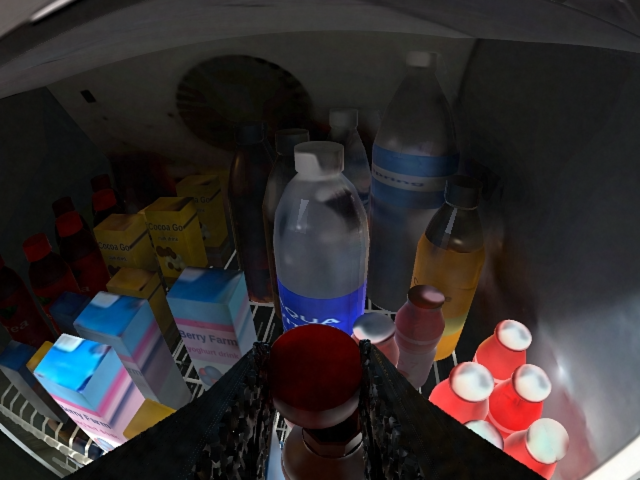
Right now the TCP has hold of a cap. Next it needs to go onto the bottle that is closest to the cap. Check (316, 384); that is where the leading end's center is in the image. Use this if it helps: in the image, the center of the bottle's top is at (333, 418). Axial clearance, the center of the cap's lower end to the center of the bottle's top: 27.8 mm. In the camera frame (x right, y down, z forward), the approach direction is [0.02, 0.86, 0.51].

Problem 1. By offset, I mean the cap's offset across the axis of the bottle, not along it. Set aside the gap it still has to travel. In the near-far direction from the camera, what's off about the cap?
It's too near the camera.

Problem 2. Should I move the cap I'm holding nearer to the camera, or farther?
I should move it farther.

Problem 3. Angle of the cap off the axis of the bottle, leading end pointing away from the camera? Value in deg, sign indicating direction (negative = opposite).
+12

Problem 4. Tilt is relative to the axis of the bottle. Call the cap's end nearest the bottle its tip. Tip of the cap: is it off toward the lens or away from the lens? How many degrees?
Away from the lens, 12°

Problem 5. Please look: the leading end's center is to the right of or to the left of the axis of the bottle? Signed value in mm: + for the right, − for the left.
-6
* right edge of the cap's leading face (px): (363, 383)
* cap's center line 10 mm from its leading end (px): (315, 371)
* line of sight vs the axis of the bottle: 28°
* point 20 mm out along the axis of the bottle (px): (333, 392)
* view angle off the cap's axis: 22°
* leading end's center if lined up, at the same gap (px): (334, 380)
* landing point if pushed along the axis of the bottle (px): (317, 422)
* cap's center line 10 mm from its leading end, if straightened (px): (315, 366)
